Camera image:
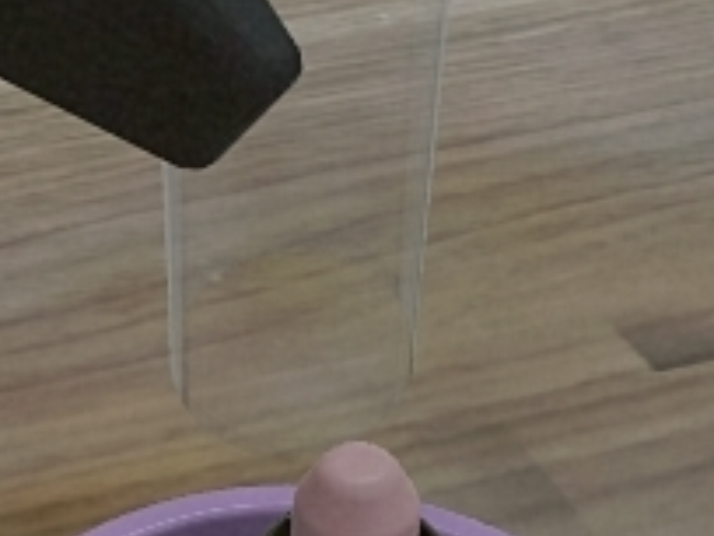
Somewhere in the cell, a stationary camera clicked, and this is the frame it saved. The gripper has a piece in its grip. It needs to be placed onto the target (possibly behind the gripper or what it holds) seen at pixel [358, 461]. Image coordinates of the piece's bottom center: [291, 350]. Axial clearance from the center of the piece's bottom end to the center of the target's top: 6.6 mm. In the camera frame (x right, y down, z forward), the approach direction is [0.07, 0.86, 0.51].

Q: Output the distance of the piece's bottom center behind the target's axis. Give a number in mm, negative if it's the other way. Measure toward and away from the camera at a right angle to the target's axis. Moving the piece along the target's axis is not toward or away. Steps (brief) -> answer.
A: Bottom at [291, 350], target at [358, 461]
Gap along the axis ≈ 6.6 mm
Pushed straight on, it lands at [289, 415]
Its miss has a component of 42.3 px away from the viewer
Scale that way ≈ 7.73 px/mm
Offset = 42.3 / 7.73 = 5.5 mm
Final answer: 5.5
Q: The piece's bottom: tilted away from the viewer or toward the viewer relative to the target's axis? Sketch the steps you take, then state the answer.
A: If it were straight, the piece would be seen about 54° from end-on
It's seen about 34° from end-on
Its rear end leans 54 - 34 = 20° toward the viewer, so its bottom points away from the viewer
Final answer: Away
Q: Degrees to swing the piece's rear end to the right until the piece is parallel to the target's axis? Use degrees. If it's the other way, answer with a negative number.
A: 0
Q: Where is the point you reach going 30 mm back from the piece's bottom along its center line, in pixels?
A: [295, 105]
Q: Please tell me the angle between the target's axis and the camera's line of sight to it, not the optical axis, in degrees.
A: 51°
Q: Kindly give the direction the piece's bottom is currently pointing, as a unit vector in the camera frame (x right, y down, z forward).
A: [0.13, 0.63, 0.76]
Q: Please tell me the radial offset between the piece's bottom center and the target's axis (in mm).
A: 7.8 mm
